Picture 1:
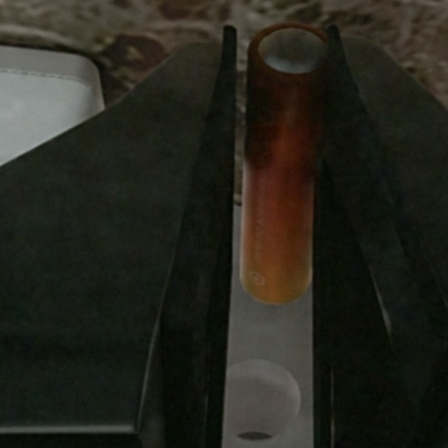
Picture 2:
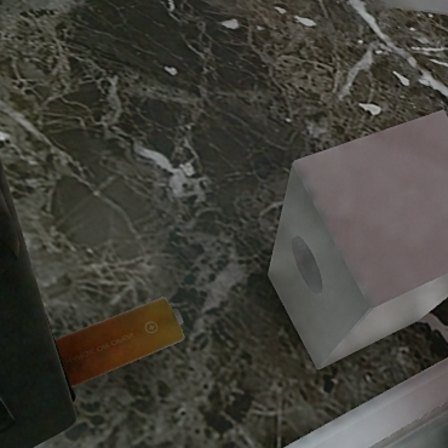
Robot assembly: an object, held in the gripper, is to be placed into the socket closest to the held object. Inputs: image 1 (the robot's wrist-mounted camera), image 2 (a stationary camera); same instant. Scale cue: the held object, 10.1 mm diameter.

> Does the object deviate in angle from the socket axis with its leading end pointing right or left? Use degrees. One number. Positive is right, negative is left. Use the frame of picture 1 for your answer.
-1
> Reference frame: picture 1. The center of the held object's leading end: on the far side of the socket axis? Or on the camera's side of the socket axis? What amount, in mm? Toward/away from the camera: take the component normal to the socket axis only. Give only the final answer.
Far side, 2.3 mm
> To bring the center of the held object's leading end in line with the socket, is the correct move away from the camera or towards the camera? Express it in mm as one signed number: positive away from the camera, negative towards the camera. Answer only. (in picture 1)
-2.3
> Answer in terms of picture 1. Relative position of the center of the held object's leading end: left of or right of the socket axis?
Right
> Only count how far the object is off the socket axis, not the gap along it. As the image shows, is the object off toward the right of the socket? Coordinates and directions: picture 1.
Yes
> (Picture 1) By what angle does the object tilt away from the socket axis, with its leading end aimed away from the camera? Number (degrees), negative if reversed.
0
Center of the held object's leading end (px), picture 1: [275, 281]
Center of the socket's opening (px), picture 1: [255, 398]
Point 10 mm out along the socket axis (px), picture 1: [257, 367]
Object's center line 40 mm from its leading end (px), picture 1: [291, 73]
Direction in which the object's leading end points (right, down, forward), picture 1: [-0.10, 0.68, 0.73]
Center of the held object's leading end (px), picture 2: [180, 315]
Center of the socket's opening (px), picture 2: [306, 265]
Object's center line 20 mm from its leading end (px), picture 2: [86, 354]
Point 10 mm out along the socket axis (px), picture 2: [267, 281]
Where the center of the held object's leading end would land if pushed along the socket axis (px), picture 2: [302, 265]
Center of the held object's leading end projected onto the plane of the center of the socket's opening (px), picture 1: [268, 386]
